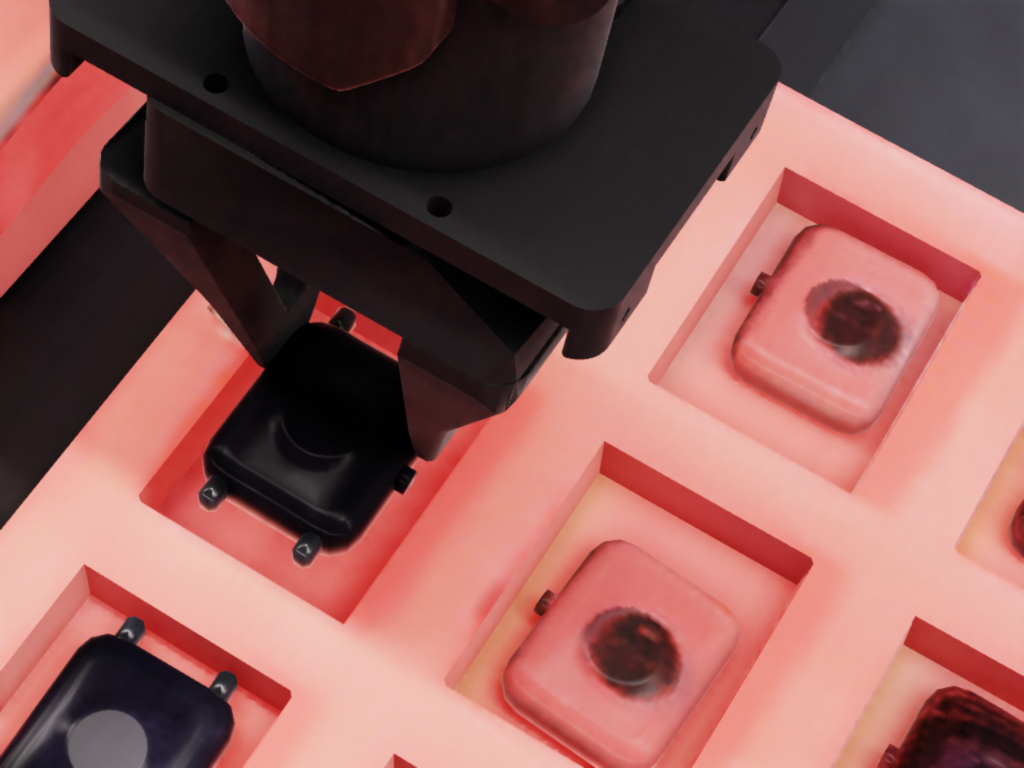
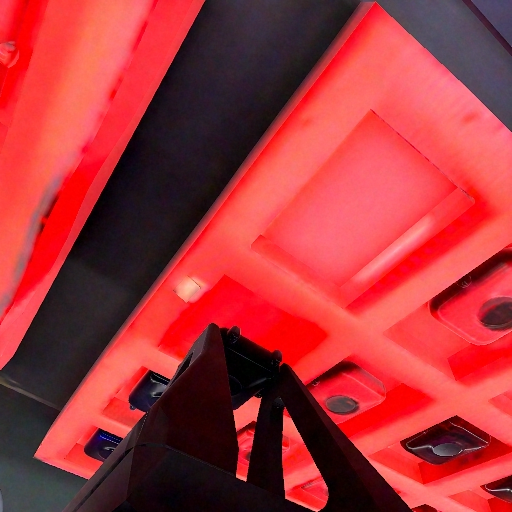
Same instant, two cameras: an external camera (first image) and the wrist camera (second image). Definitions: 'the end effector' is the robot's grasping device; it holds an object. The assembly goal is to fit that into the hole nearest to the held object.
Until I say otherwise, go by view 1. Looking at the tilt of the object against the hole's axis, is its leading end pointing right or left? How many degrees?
1 degree left
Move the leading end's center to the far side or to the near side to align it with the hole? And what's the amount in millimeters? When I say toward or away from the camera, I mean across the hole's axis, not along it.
5.2 mm to the far side
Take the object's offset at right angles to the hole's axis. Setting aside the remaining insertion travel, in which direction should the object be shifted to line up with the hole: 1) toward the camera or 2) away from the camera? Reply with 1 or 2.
2
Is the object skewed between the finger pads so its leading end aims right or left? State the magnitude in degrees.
0 degrees
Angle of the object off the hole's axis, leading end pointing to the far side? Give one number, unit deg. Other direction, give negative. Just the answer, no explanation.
-1
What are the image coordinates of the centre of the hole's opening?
(327, 442)
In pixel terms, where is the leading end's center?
(324, 445)
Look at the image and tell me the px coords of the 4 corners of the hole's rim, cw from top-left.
(313, 271), (512, 389), (342, 628), (134, 499)
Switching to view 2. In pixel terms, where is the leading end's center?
(227, 364)
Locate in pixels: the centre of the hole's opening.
(232, 340)
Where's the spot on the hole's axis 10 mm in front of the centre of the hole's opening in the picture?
(228, 357)
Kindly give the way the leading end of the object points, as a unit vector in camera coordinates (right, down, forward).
[0.08, -0.54, 0.84]
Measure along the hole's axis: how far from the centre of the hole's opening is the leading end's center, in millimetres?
9.7 mm
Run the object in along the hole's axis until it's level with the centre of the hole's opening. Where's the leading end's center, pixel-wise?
(230, 347)
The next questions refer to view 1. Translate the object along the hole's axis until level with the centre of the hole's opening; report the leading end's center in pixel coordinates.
(324, 466)
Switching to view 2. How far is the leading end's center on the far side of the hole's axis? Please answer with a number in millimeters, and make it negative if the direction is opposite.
5.2
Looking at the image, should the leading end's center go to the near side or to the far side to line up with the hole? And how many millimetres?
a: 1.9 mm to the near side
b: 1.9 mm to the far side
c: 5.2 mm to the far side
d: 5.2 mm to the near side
d
